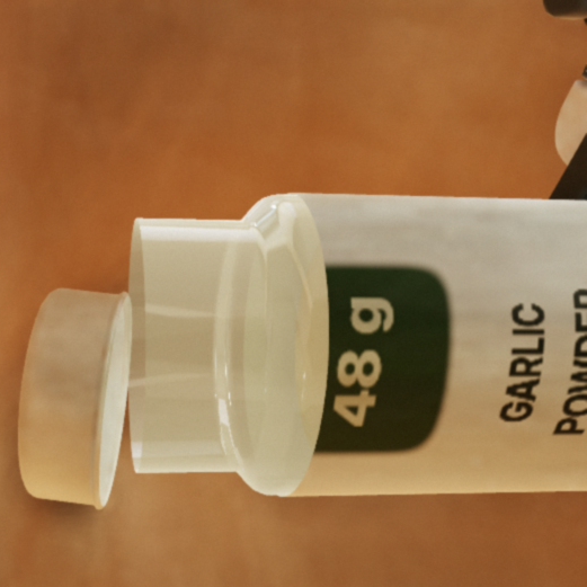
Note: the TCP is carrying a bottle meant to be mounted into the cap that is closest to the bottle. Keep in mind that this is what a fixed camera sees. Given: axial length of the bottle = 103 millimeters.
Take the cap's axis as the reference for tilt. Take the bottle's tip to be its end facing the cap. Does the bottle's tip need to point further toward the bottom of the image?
No

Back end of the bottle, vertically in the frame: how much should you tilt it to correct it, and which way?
7°, down

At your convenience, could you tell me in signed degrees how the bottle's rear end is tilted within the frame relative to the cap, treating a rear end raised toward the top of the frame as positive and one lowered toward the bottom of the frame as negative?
+7°

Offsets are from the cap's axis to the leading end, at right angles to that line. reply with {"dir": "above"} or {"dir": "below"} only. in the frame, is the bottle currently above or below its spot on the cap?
{"dir": "above"}

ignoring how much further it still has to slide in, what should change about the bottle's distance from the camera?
make it farther

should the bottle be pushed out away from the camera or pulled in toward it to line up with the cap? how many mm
pushed out away from the camera, 28 mm

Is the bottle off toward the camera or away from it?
toward

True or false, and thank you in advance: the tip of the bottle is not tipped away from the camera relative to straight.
True
